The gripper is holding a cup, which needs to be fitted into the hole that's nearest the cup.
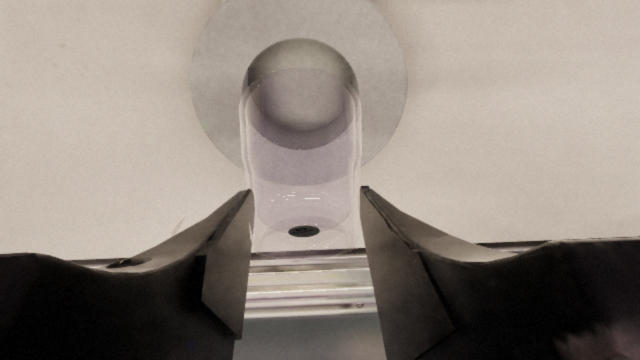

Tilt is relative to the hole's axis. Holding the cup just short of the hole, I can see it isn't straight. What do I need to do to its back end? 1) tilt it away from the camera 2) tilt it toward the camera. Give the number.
2

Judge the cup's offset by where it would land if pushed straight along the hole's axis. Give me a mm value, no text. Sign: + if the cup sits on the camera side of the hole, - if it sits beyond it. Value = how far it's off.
-3.0

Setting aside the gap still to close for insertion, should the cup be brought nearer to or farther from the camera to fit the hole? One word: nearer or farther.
nearer

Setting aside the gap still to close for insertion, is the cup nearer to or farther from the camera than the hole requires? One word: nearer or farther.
farther
